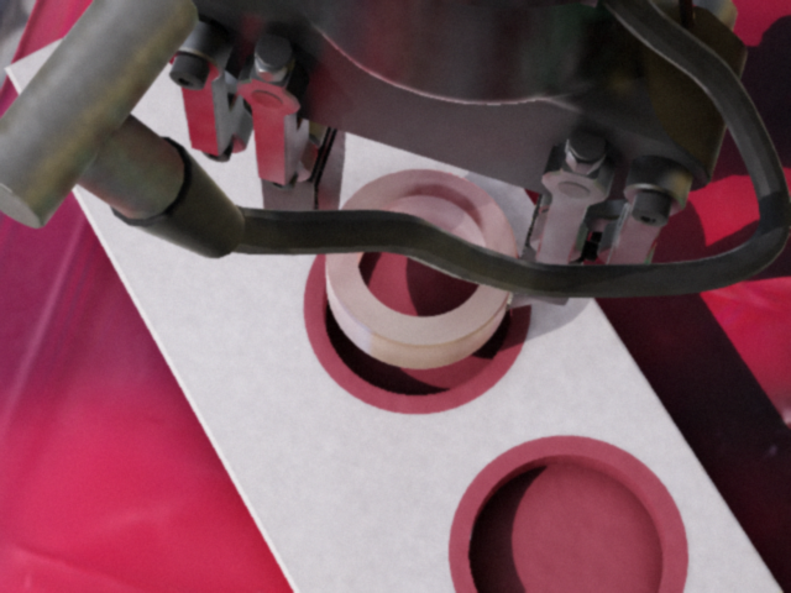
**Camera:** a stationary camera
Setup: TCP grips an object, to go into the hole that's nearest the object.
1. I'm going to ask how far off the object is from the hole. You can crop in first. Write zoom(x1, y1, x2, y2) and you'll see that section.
zoom(220, 150, 630, 560)
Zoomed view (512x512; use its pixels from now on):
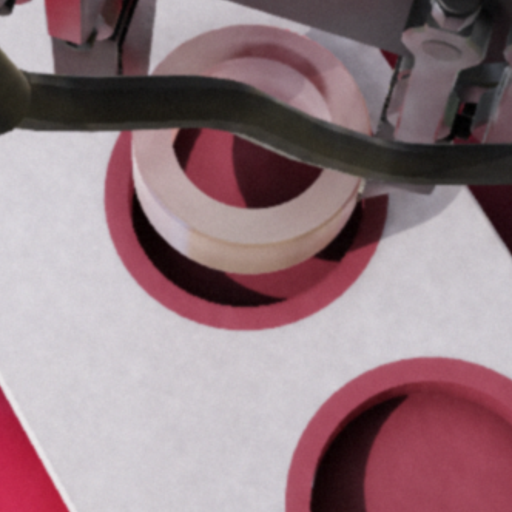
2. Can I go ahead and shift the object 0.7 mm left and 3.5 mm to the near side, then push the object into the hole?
No. Swing the object's tail end 4° left, pivoting on its lower end. Then make that move, and guide it straight in.
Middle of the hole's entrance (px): x=245, y=192
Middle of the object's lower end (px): x=247, y=164
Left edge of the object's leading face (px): x=132, y=170
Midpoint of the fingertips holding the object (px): x=249, y=153
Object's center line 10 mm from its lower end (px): x=250, y=145
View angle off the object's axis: 20°
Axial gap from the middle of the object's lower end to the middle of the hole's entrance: 5.8 mm
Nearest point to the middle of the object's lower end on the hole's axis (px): x=245, y=182
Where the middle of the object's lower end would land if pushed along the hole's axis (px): x=248, y=174
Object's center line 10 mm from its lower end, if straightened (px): x=246, y=147
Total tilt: 4°
